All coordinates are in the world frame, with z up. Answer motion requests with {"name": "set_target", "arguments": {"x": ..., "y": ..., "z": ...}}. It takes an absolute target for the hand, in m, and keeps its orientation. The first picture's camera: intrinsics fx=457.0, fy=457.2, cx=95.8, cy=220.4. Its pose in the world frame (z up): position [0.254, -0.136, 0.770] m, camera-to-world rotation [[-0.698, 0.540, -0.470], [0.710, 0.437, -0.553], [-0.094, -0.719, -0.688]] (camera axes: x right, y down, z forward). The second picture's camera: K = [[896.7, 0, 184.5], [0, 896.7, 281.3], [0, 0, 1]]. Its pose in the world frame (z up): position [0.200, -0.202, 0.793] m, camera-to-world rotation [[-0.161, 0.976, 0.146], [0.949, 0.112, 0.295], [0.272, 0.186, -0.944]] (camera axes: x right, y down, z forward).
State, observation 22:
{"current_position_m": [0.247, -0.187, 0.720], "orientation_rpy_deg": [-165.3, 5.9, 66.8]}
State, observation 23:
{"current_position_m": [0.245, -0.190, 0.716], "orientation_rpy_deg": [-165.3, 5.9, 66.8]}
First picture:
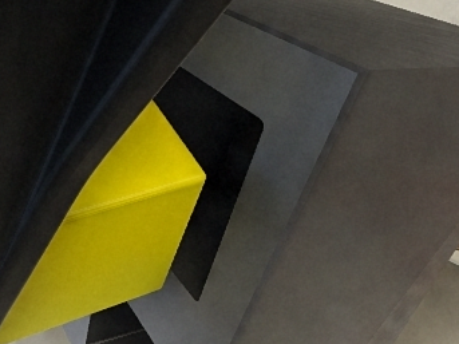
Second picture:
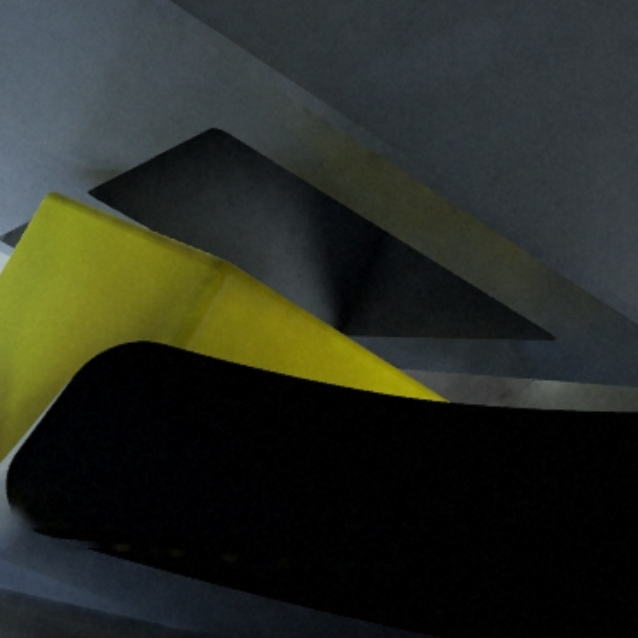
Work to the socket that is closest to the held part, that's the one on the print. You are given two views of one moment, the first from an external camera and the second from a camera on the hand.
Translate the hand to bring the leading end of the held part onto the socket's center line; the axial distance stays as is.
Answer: {"name": "set_target", "arguments": {"x": 0.245, "y": -0.189, "z": 0.716}}
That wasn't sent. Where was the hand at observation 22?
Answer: [0.247, -0.187, 0.720]
